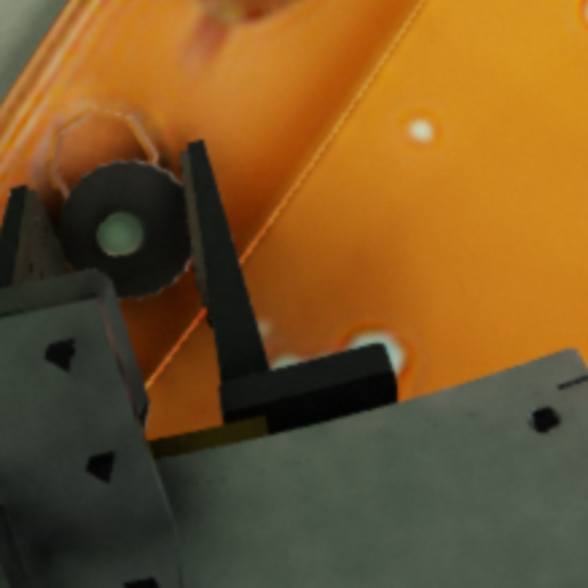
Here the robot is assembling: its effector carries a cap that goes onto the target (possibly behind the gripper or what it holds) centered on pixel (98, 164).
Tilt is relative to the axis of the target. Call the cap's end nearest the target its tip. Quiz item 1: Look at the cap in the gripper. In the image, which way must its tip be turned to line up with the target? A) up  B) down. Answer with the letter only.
A

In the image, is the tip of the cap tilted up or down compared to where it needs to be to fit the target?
down

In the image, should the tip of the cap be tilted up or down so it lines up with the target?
up

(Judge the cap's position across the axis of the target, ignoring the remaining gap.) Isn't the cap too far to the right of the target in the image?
Yes

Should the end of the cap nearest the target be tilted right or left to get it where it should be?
right

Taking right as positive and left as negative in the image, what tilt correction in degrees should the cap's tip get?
4°

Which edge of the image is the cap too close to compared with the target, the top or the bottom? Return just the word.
bottom
